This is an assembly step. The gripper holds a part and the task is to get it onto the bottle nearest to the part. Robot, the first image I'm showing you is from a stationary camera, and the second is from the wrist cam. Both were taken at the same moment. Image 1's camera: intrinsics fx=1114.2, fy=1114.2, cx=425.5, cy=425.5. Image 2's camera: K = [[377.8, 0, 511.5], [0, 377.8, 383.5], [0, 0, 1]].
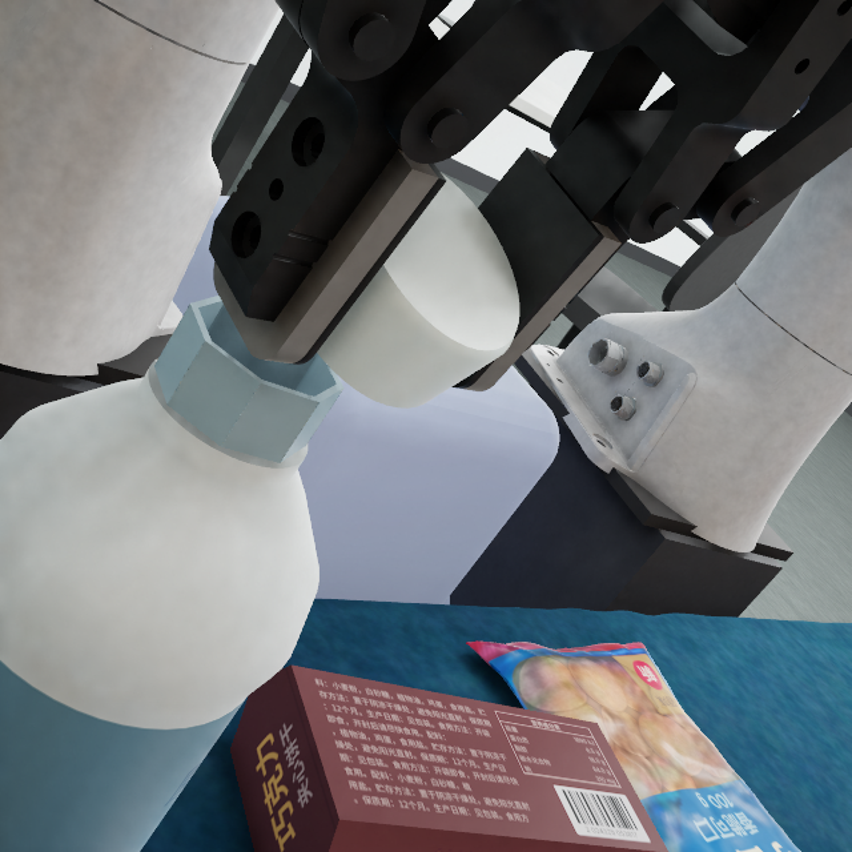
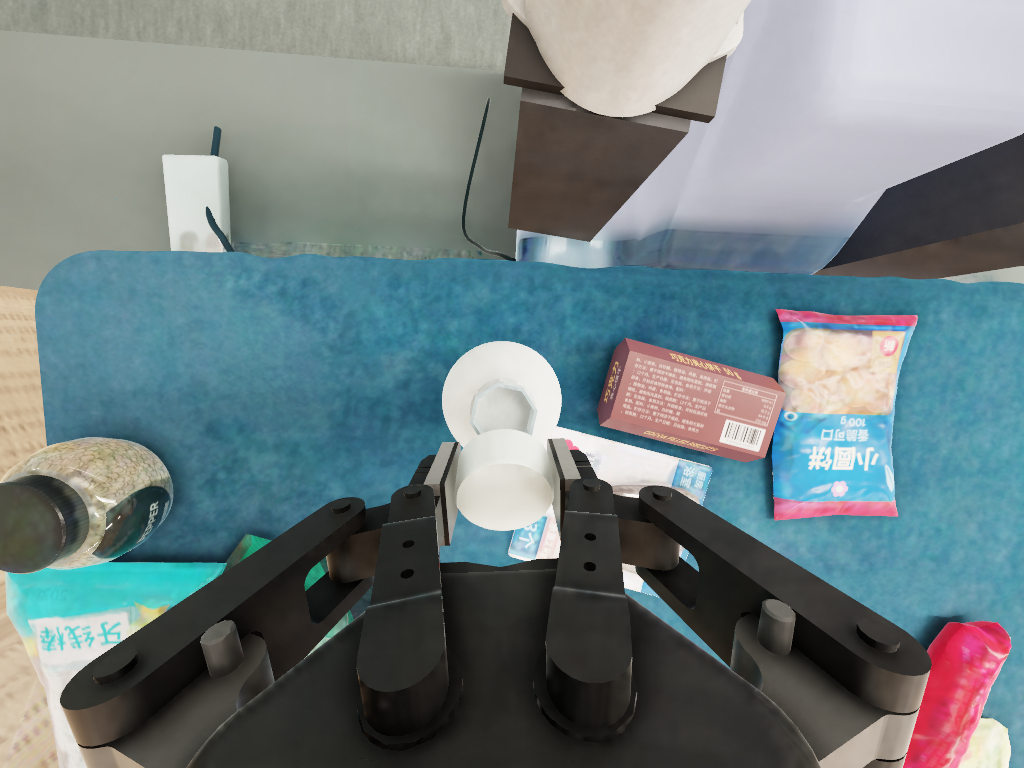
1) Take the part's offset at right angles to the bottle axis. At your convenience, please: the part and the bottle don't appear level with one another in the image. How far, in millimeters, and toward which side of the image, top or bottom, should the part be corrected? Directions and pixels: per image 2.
Toward the top, 15.6 mm
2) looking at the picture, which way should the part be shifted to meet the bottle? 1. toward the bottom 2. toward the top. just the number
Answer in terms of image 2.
2
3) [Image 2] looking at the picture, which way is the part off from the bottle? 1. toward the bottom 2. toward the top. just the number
1
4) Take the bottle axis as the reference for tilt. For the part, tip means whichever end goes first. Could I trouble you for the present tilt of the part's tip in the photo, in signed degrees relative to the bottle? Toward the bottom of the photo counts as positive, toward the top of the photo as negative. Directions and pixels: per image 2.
-25.1°
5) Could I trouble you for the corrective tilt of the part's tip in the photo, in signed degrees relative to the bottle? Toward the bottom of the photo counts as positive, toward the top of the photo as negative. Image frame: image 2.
+25.1°
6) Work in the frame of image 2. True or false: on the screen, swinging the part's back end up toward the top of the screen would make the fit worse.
False
